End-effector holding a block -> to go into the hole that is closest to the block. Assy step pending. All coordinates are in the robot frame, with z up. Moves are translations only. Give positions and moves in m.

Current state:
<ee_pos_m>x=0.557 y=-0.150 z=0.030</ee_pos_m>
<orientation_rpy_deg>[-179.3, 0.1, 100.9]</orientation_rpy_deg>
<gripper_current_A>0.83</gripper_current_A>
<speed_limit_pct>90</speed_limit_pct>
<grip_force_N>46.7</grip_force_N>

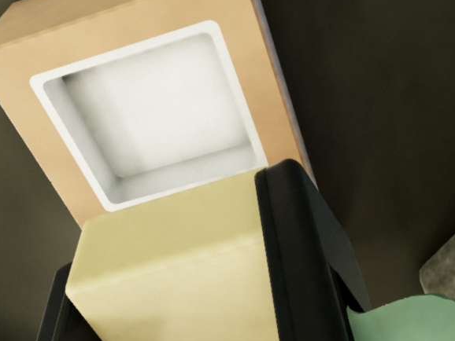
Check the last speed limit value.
90%

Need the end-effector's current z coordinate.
0.030

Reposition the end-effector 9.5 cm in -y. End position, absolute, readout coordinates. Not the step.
x=0.557 y=-0.245 z=0.030
